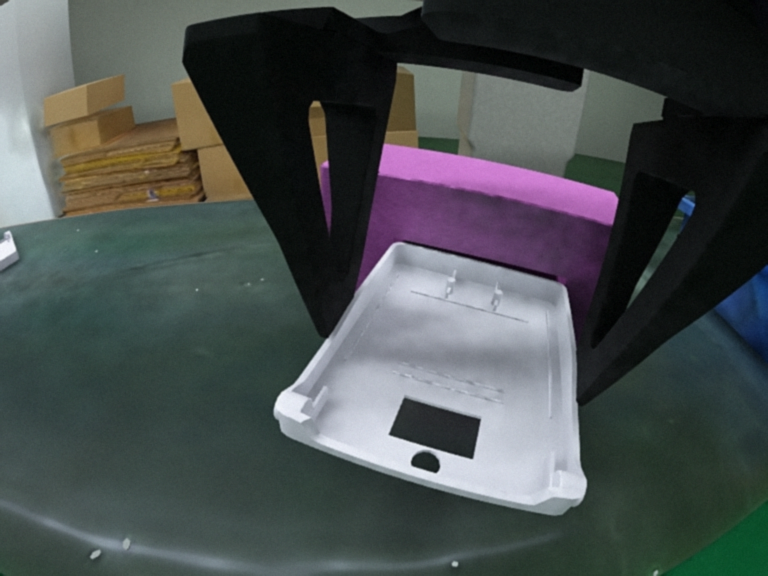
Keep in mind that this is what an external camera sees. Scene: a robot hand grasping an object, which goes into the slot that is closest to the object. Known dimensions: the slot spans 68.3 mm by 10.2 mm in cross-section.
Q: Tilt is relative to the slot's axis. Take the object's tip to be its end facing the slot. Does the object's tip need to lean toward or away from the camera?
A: It needs to lean toward the camera.
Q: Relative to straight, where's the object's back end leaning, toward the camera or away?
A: It's leaning toward the camera.
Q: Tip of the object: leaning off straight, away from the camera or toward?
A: Away
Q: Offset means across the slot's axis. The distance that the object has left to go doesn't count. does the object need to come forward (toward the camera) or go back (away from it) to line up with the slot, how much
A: forward, 0.8 mm
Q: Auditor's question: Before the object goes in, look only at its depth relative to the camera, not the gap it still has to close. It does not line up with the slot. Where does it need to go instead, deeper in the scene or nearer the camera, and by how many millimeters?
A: Nearer the camera, 0.8 mm
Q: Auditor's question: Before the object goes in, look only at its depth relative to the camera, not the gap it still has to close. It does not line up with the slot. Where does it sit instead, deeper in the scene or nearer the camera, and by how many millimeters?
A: Deeper in the scene, 0.8 mm
